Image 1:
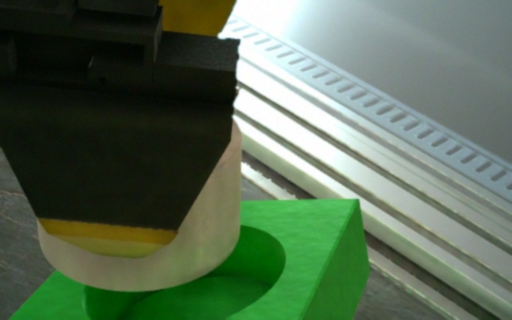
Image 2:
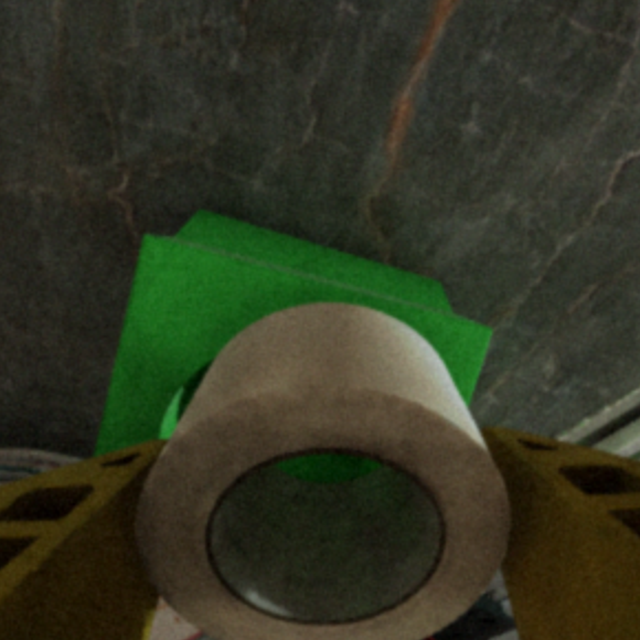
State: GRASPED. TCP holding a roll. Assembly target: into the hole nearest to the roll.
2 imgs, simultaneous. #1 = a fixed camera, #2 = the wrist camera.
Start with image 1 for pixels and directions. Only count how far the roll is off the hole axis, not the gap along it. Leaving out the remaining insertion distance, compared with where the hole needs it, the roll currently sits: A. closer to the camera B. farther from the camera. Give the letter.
B

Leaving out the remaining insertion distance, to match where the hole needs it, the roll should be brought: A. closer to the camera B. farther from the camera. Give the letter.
A

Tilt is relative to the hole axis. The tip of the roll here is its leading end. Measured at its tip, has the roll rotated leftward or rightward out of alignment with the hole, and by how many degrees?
Leftward, 10°

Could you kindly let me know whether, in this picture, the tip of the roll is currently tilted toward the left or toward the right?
The tip is tilted toward the left.

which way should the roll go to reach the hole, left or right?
right

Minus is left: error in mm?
-10.0 mm

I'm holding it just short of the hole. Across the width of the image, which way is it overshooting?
To the left.

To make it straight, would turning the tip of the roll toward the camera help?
Yes

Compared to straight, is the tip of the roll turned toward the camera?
No

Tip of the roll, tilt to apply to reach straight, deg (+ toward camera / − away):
10°
